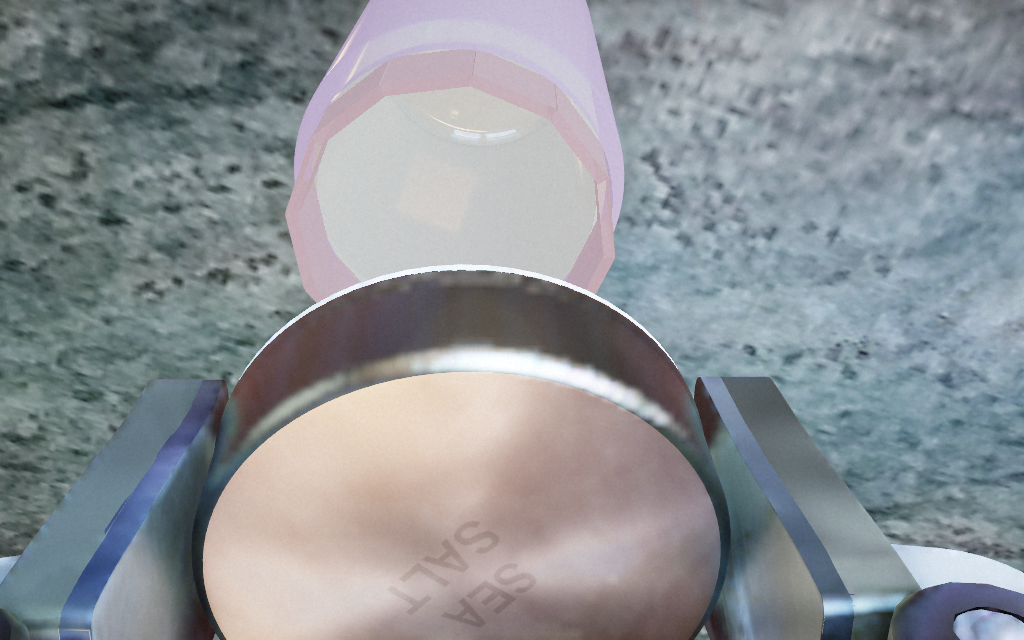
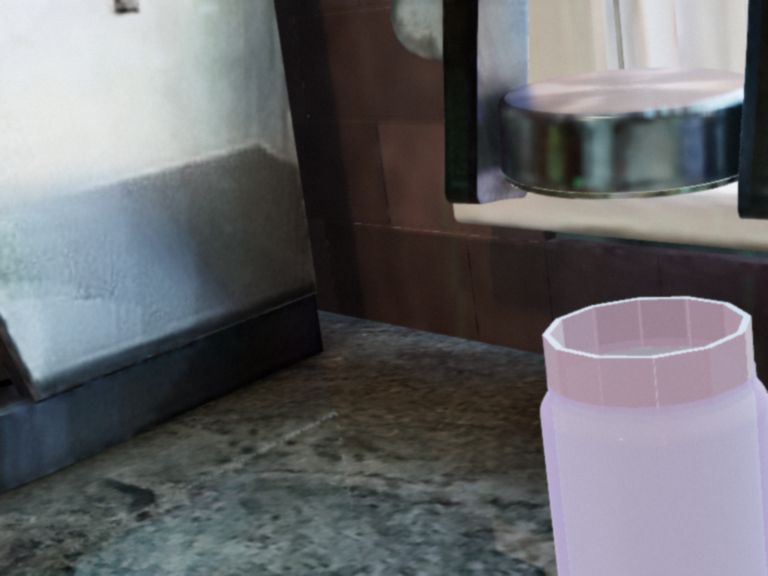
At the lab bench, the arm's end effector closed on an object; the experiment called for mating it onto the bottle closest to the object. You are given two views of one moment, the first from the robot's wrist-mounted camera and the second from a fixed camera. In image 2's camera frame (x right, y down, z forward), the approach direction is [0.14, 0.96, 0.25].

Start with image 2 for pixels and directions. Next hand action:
Swing the object's back end 3 degrees to the left and 4 degrees further from the camera, pivoting on its leading end. Move the object 10 mm further from the camera. Then push it straight on.
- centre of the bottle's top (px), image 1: (451, 235)
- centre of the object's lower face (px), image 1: (462, 469)
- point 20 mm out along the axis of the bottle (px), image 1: (438, 320)
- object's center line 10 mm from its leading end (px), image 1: (465, 547)
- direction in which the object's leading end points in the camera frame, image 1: [-0.06, -0.53, 0.84]
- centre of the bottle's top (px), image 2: (645, 325)
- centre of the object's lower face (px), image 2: (629, 167)
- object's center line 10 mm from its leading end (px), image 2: (627, 110)
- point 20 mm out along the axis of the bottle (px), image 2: (636, 222)
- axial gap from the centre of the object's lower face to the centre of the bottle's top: 32 mm
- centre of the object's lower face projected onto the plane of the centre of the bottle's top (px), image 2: (644, 341)
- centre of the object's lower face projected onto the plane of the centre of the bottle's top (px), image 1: (477, 303)

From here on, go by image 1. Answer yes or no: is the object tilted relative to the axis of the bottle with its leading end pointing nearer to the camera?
yes

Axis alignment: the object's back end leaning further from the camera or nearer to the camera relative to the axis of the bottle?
further
